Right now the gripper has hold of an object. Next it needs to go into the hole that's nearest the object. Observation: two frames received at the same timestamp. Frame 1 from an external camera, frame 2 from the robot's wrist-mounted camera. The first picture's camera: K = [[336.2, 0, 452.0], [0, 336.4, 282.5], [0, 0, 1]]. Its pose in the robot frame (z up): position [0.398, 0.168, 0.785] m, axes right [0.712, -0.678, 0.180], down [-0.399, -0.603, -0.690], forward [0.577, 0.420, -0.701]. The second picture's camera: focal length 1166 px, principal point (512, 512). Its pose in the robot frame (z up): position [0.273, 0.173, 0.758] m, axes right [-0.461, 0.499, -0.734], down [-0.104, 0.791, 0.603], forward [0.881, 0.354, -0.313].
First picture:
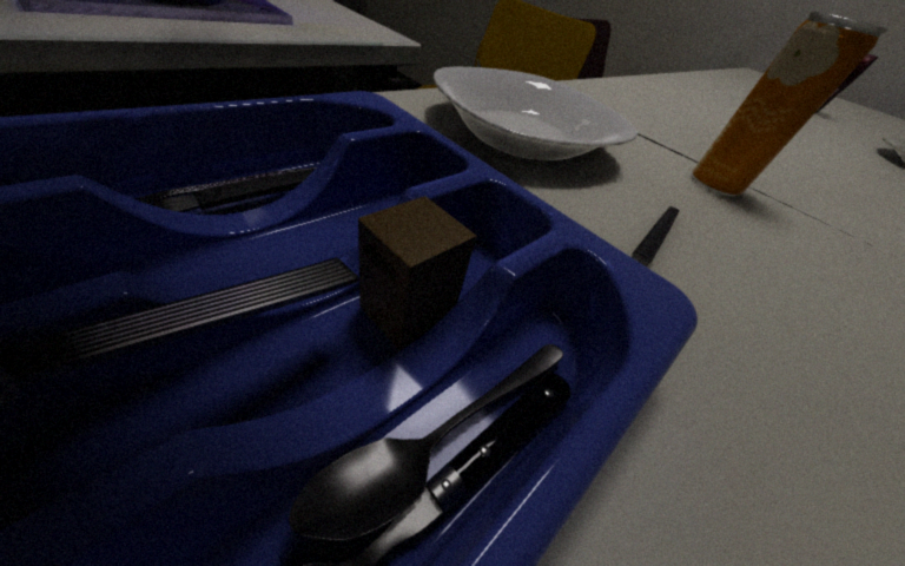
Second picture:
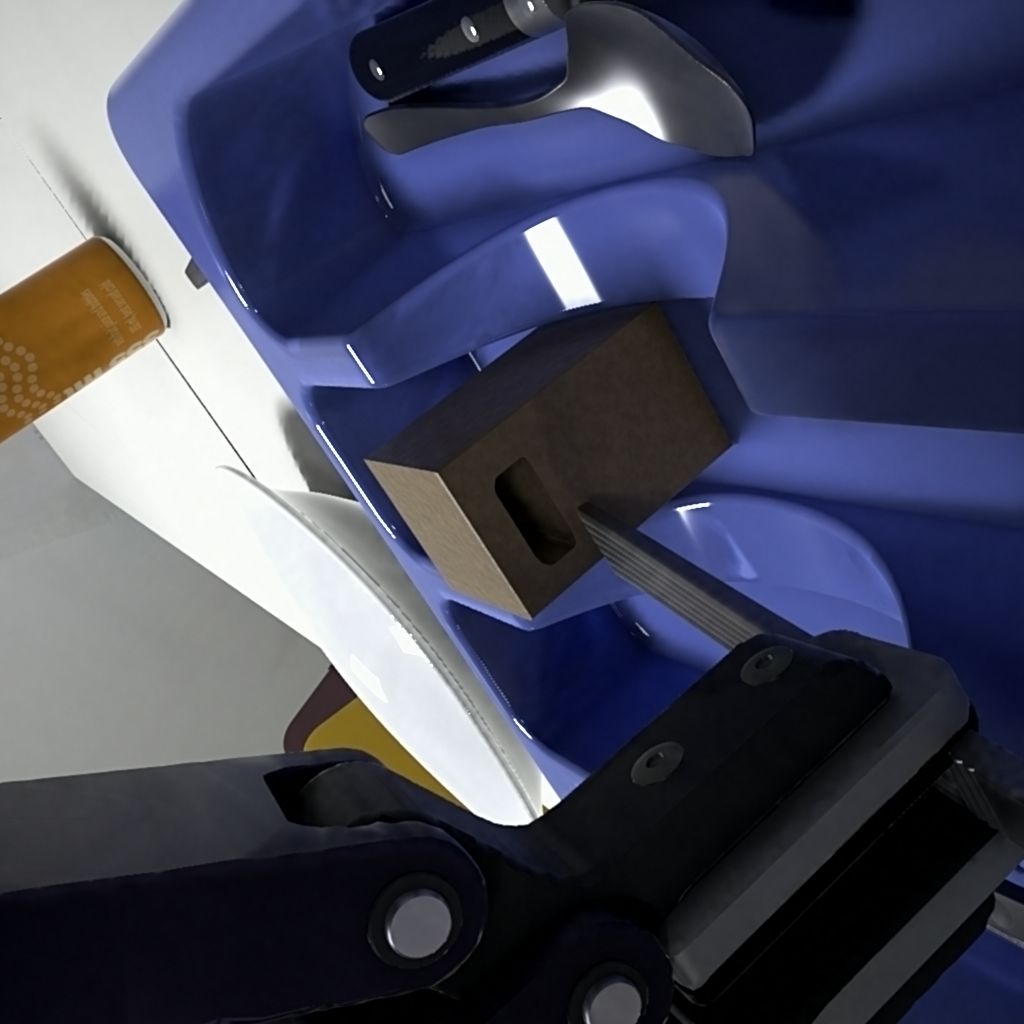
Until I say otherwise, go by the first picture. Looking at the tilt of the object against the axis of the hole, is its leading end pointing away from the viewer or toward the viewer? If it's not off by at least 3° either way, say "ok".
away
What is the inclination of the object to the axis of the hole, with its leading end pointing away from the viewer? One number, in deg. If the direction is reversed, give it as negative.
+13.1
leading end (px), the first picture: (349, 268)
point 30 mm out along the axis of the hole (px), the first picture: (310, 292)
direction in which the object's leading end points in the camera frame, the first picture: [0.60, -0.28, 0.75]
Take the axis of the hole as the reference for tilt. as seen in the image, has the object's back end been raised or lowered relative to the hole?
it's been raised.
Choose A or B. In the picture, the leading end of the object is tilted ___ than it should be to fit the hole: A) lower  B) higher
A
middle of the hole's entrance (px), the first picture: (380, 262)
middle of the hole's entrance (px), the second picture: (535, 513)
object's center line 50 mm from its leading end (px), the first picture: (211, 309)
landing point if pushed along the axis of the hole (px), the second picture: (572, 531)
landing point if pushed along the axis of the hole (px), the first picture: (369, 259)
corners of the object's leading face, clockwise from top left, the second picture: (572, 508), (585, 499), (627, 566), (614, 575)
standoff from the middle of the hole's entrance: 9.9 mm
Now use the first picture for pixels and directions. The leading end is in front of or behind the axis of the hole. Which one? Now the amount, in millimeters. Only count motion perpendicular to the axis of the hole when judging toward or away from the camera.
behind, 8.4 mm
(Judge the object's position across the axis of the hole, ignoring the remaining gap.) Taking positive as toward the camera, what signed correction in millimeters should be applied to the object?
+8.4 mm
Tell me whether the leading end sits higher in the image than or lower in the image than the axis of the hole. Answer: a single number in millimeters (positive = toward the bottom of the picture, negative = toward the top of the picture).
-2.7
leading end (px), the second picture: (600, 537)
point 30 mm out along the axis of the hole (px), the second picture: (623, 533)
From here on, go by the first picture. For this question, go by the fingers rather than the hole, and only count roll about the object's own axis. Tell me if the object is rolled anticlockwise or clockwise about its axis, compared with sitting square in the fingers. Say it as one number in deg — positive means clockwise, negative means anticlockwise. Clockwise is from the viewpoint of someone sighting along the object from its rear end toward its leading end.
+1.2
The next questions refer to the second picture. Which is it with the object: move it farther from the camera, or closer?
Move it closer to the camera, 8.6 mm.
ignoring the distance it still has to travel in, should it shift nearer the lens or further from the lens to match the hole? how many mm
nearer the lens, 8.6 mm
